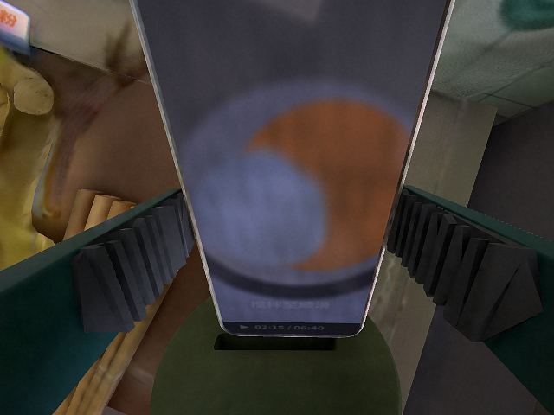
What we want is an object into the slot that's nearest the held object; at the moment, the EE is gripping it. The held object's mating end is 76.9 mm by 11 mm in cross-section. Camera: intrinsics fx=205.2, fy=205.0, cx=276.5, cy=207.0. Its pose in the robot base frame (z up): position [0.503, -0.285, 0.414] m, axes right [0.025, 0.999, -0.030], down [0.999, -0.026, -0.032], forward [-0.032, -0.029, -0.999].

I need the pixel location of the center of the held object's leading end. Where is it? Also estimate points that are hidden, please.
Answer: x=290, y=328

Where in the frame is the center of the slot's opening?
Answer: x=275, y=341

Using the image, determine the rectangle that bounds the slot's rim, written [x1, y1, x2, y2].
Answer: [212, 333, 339, 350]

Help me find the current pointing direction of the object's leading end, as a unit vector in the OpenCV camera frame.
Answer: [0.03, 0.88, 0.48]

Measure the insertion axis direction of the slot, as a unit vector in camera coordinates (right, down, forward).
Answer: [0.03, 0.95, 0.30]

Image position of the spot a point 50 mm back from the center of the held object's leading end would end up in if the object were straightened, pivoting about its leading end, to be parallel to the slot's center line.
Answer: x=288, y=251

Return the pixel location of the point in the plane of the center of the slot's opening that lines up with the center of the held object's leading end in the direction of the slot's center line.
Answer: x=290, y=353

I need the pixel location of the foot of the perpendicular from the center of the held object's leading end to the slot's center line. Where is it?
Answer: x=274, y=317

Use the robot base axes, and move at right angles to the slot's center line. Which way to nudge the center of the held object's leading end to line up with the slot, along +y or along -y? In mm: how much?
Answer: -y, 9.1 mm

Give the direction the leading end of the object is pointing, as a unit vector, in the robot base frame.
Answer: [0.86, 0.00, -0.51]

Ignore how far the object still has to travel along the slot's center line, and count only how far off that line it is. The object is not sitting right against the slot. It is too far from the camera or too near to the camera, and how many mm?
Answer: Too near to the camera, by 8.1 mm.

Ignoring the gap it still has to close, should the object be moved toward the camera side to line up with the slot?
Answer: No

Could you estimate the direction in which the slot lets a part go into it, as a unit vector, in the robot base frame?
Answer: [0.94, 0.00, -0.33]

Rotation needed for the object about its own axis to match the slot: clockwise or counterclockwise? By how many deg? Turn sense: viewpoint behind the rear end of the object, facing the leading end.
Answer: Counterclockwise, 0.7°

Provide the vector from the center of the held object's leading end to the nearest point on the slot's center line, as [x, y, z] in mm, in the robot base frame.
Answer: [-2.6, -9.1, -7.4]

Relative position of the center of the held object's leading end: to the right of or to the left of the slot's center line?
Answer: Right

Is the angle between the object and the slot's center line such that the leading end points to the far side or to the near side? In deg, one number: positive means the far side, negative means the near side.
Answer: 11.2
